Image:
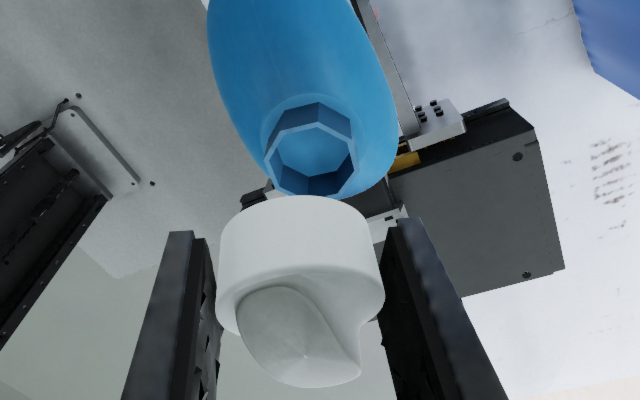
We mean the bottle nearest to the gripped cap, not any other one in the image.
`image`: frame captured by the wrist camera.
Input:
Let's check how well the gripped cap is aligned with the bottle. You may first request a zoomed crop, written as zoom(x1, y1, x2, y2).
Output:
zoom(80, 60, 420, 400)
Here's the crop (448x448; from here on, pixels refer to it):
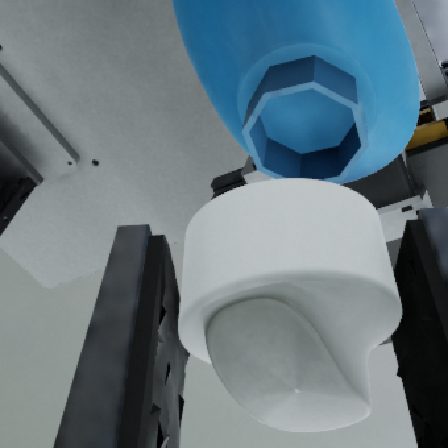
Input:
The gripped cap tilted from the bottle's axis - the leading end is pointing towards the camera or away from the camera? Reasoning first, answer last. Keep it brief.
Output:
Leading end at (284, 239)
20 mm back along its center line: (294, 359)
If it were straight, that would be at (275, 341)
The difference has a component of 22.5 px away from the camera
At about 4.54 px/mm, that's 22.5 / 4.54 = 5.0 mm
Its tail end leans asin(5.0 / 20) = 14° that way, so its leading end points towards the camera
Answer: Towards
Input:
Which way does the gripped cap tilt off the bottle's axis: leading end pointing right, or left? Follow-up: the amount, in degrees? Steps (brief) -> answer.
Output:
Leading end at (284, 239)
20 mm back along its center line: (294, 359)
If it were straight, that would be at (275, 341)
The difference has a component of 20.9 px right
At about 7.33 px/mm, that's 20.9 / 7.33 = 2.9 mm
Its tail end leans asin(2.9 / 20) = 8° that way, so its leading end points left
Answer: Left, 8°
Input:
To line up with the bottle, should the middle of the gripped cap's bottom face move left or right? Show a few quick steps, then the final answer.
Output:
Leading end at (284, 239), bottle at (305, 139)
Gap along the axis ≈ 31.6 mm
Pushed straight on, it lands at (294, 136)
Its miss has a component of 11.7 px left
Scale that way ≈ 4.79 px/mm
Offset = 11.7 / 4.79 = 2.4 mm
Answer: Right
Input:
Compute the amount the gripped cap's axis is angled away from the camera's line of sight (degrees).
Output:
57°
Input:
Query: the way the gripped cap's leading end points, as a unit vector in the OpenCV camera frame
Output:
[-0.11, -0.78, 0.62]
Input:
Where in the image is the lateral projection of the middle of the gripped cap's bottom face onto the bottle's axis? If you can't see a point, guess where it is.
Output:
(299, 242)
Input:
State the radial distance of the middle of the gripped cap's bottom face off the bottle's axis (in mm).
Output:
2.5 mm
